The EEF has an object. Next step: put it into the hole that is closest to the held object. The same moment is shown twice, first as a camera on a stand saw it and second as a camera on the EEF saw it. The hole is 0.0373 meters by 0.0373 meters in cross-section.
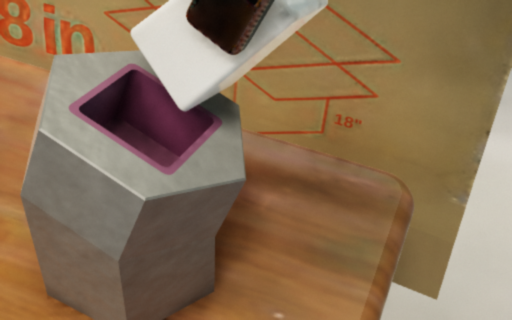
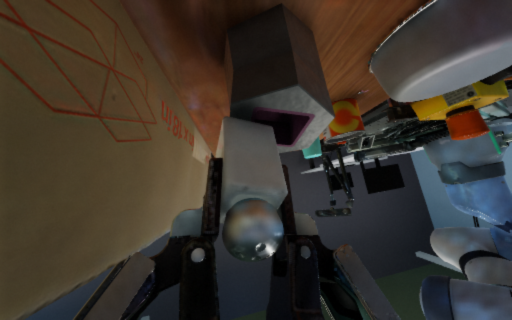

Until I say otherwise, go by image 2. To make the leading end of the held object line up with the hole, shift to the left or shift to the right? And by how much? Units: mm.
25.3 mm right
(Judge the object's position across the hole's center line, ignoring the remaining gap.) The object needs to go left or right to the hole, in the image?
Right
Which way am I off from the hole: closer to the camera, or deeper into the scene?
Closer to the camera.
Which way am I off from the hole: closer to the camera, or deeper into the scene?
Closer to the camera.
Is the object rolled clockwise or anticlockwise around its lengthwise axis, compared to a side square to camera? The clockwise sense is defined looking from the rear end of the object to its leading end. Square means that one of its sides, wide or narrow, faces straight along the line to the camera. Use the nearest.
Clockwise
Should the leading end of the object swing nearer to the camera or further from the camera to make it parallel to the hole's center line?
Nearer
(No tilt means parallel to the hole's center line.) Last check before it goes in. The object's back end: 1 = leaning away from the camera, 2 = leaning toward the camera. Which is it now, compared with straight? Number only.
2
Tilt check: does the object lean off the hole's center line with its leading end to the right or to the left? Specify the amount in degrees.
7.2° left
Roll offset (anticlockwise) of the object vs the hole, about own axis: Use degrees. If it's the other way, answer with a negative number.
-8.2
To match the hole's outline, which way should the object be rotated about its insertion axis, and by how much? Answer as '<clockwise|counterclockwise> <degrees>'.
counterclockwise 8.2
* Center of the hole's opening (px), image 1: (149, 115)
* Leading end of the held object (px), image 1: (182, 59)
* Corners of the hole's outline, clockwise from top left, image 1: (75, 109), (134, 67), (216, 120), (166, 169)
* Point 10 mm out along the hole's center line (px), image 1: (157, 94)
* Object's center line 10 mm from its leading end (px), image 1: (198, 46)
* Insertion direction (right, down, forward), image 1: [-0.38, 0.69, 0.61]
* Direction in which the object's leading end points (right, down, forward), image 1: [-0.67, 0.40, 0.63]
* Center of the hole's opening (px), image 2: (276, 130)
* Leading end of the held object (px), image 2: (243, 141)
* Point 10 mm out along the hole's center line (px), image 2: (277, 141)
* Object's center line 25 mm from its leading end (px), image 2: (245, 164)
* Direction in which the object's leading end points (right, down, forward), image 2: [-0.12, -0.63, 0.77]
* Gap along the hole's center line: 10.5 mm
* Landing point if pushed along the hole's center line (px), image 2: (243, 130)
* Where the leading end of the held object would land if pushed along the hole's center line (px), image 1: (173, 81)
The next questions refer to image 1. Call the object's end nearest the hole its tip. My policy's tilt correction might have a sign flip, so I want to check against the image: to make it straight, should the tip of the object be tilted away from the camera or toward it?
The tip should be tilted toward the camera.
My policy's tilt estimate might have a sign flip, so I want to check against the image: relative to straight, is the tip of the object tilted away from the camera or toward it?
The tip is tilted away from the camera.
